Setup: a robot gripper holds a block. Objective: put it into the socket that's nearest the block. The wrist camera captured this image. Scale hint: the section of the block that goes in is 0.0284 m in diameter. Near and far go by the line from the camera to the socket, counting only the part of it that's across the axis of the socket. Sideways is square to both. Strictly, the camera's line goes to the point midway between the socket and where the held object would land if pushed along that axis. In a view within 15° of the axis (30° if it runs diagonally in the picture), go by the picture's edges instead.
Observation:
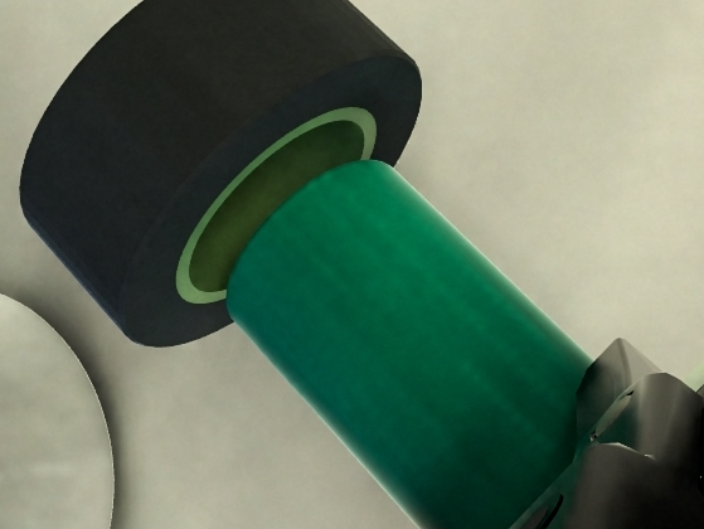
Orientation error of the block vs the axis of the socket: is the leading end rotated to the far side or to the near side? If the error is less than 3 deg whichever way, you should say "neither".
far side
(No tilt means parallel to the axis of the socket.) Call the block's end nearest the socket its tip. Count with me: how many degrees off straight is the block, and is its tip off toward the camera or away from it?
6.2 degrees, away from the camera.
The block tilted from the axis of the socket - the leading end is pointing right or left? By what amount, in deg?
right, 0.4 deg
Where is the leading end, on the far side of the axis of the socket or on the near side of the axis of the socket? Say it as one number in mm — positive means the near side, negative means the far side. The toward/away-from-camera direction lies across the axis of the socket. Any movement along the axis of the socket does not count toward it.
-6.1
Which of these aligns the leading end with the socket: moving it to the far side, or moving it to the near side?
near side
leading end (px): [310, 241]
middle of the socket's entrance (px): [278, 208]
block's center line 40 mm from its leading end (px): [525, 466]
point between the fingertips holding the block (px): [586, 518]
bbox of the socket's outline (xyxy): [189, 120, 364, 292]
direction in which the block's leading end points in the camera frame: [-0.59, -0.65, 0.49]
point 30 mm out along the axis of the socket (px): [443, 377]
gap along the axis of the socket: 4.0 mm
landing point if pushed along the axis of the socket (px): [290, 221]
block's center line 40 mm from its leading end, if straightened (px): [532, 469]
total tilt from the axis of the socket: 6.2 deg
